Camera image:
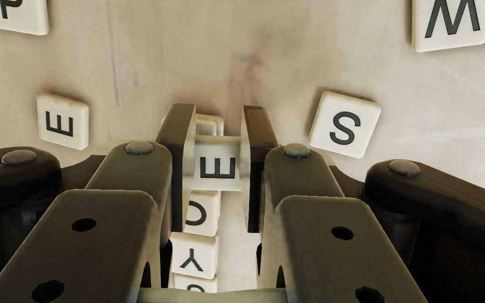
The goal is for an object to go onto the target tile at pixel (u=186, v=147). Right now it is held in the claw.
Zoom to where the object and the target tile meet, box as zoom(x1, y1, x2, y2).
zoom(90, 50, 310, 270)
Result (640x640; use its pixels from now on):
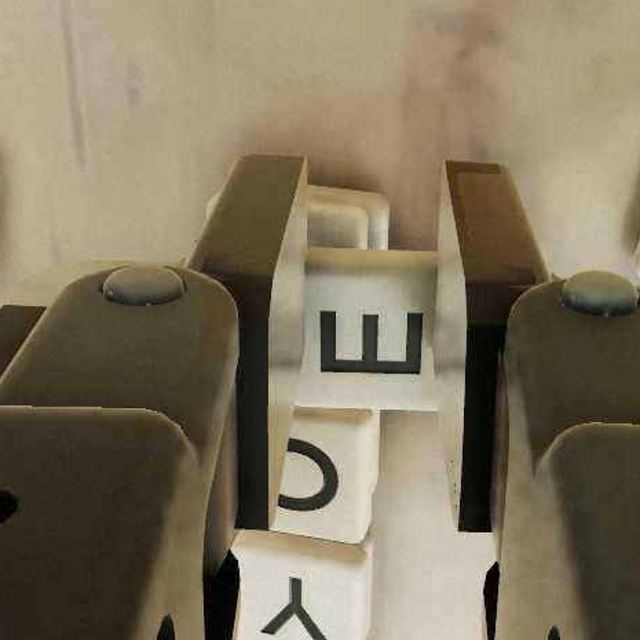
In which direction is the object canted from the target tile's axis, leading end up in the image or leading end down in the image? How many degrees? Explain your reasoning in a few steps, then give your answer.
Leading end at [373, 322]
10 mm back along its center line: [370, 372]
If it were straight, that would be at [350, 363]
The difference has a component of 8.2 px down in the image
At about 8.37 px/mm, that's 8.2 / 8.37 = 1.0 mm
Its tail end leans asin(1.0 / 10) = 6° that way, so its leading end points up in the image
Answer: up, 6 degrees
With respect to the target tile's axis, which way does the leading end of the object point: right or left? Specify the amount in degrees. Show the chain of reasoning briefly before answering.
Leading end at [373, 322]
10 mm back along its center line: [370, 372]
If it were straight, that would be at [350, 363]
The difference has a component of 19.0 px right
At about 9.25 px/mm, that's 19.0 / 9.25 = 2.1 mm
Its tail end leans asin(2.1 / 10) = 12° that way, so its leading end points left
Answer: left, 12 degrees
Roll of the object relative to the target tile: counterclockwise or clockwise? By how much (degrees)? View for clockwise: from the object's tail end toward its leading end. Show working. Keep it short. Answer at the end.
Across its leading end, its midline runs from [289, 319] to [457, 324]
Matched to the target tile, that would run from [289, 319] to [457, 324]
So it's rolled about 0°
Answer: 0 degrees
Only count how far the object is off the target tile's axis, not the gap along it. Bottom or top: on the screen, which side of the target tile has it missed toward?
bottom
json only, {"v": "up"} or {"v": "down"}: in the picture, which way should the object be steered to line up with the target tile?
{"v": "up"}
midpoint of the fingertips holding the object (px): [375, 255]
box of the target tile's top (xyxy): [202, 197, 360, 363]
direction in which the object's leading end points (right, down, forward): [-0.02, -0.51, 0.86]
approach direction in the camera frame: [0.18, -0.41, 0.89]
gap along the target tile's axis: 5.8 mm
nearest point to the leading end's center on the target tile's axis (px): [264, 302]
